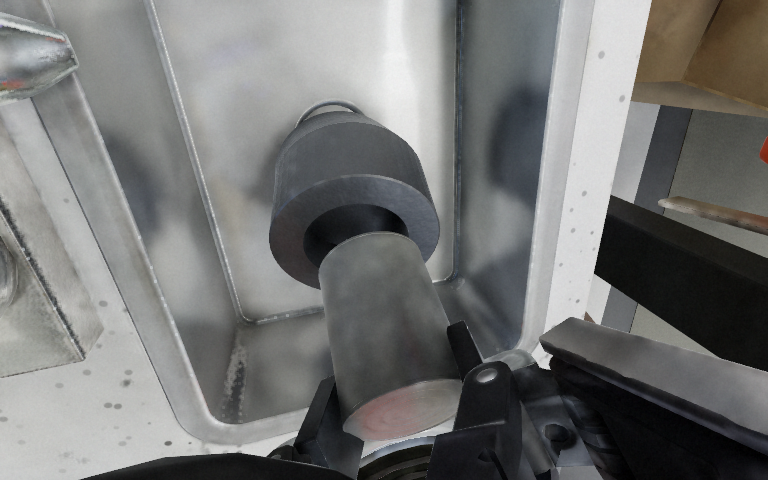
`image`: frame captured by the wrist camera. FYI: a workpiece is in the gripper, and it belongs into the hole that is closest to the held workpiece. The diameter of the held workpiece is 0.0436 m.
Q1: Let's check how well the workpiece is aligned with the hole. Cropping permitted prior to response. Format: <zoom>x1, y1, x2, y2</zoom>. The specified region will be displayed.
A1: <zoom>230, 100, 610, 480</zoom>
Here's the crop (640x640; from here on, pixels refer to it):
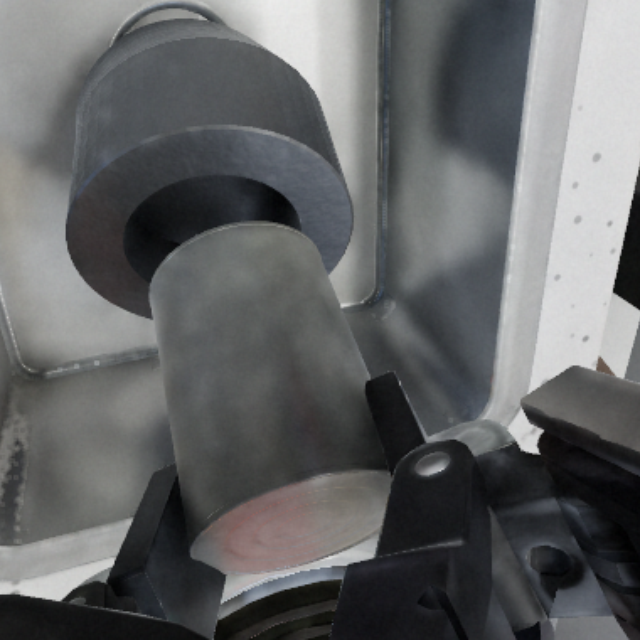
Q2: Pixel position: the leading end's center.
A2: (237, 284)
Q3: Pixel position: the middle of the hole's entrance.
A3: (213, 242)
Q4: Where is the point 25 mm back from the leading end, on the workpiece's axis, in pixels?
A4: (261, 368)
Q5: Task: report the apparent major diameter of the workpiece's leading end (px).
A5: 176
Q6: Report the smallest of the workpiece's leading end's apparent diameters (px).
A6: 111
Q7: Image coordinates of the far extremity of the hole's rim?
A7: (220, 296)
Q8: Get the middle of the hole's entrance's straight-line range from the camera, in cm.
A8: 16.9 cm
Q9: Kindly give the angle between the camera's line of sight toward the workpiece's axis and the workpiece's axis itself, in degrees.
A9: 51
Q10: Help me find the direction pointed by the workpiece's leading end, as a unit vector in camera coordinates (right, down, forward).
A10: [-0.24, -0.70, 0.68]
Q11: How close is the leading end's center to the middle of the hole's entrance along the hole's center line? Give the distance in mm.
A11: 13 mm
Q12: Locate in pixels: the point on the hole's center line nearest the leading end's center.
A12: (217, 281)
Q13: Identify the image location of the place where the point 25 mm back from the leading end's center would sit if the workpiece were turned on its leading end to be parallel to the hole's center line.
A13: (248, 371)
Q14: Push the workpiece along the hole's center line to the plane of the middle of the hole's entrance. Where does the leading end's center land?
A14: (232, 244)
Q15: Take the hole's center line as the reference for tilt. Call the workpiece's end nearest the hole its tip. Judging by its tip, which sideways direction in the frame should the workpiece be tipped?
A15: Right
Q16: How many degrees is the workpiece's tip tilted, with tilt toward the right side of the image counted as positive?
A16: -7°
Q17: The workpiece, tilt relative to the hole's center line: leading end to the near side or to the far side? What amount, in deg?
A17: 0 deg
